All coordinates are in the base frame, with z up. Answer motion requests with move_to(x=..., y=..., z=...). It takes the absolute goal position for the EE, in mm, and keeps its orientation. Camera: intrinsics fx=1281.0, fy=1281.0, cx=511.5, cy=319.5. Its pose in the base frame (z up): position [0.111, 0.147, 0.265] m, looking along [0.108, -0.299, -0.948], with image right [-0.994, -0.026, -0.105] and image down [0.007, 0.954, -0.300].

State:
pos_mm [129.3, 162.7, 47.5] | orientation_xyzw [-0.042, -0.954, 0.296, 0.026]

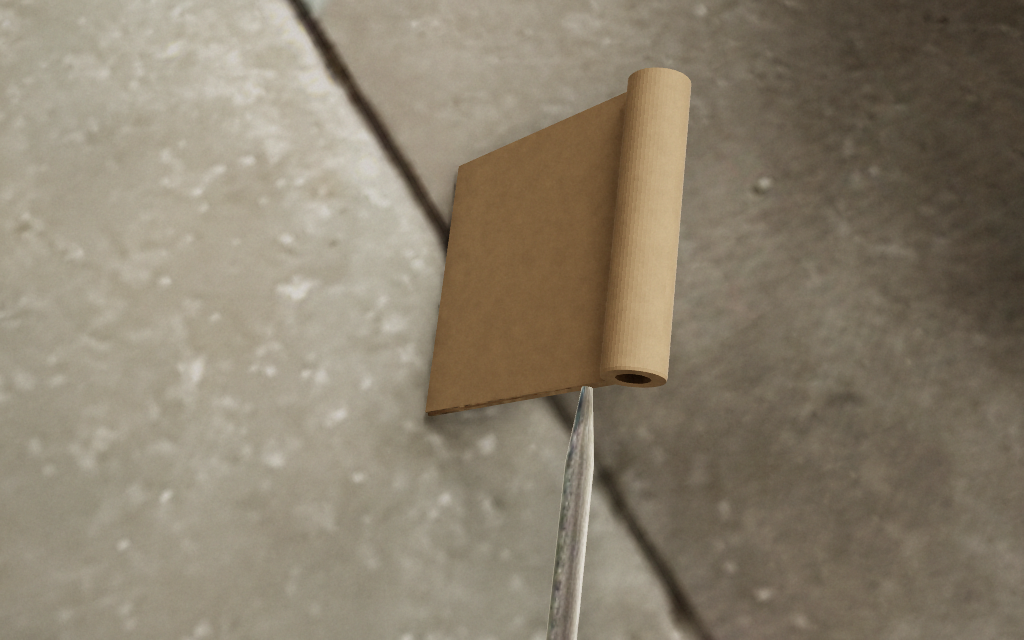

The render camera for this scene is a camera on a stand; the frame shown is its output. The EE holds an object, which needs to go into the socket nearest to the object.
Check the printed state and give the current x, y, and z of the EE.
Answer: [129.3, 162.7, 47.5]
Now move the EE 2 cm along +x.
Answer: move_to(x=149.3, y=162.7, z=47.5)
